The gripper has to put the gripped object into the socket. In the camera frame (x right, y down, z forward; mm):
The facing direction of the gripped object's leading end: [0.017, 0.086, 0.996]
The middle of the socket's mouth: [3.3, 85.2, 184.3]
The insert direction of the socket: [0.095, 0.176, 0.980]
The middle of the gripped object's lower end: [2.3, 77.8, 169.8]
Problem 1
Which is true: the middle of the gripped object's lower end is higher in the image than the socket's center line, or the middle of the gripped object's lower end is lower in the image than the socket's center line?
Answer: higher

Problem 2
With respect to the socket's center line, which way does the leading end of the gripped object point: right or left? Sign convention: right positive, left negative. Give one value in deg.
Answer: -4

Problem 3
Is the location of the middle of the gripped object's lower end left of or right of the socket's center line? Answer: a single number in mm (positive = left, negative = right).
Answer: -1

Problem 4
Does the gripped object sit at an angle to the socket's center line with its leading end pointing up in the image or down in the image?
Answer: up
